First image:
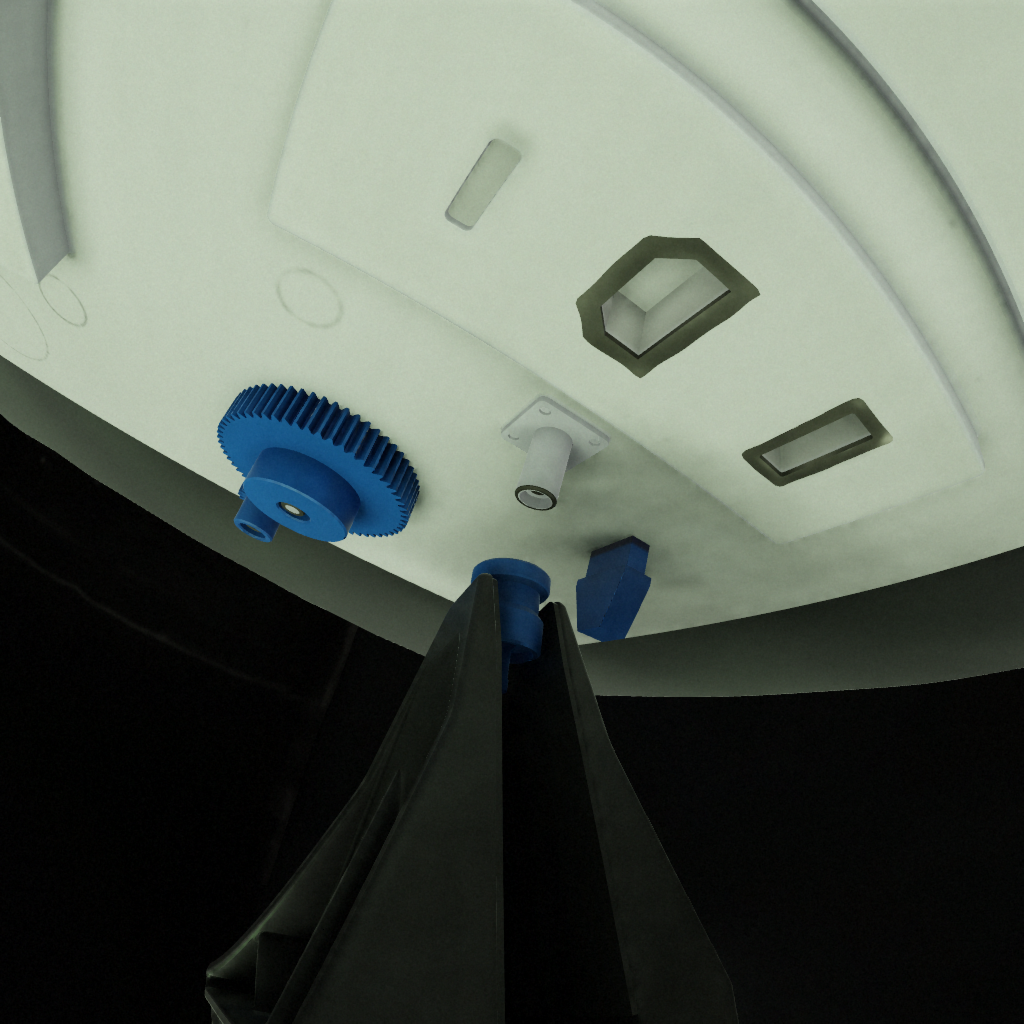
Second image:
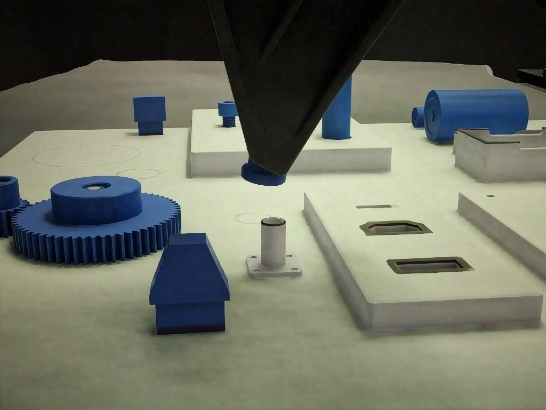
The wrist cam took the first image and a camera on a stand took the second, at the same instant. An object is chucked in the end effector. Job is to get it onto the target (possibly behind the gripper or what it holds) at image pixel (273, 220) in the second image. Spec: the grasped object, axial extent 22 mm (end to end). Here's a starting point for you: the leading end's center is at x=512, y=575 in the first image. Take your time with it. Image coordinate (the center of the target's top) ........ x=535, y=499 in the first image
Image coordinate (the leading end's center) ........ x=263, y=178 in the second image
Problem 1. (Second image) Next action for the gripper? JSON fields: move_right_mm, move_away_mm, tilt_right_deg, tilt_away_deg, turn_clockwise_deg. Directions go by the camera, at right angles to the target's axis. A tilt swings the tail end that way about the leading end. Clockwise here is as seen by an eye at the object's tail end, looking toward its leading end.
{"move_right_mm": 3.3, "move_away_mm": 1.9, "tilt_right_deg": -9, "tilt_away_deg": 4, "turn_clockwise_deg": 0}
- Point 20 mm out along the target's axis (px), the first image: x=506, y=594
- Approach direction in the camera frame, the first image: [0.27, -0.85, 0.46]
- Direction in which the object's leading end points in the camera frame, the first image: [0.13, -0.83, 0.55]
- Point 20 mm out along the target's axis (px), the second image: x=273, y=161
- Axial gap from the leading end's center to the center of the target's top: 15 mm
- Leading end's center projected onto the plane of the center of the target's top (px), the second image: x=263, y=222
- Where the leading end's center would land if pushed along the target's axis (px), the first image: x=532, y=508
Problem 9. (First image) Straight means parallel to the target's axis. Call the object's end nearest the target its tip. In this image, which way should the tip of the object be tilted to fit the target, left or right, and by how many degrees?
Right, 8 degrees
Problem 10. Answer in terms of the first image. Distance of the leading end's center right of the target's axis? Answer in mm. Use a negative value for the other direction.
0
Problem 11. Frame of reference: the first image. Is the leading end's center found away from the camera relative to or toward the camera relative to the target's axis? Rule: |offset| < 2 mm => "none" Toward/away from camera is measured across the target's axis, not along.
Away
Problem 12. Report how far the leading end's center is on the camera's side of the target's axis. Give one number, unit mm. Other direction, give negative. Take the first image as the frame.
-4
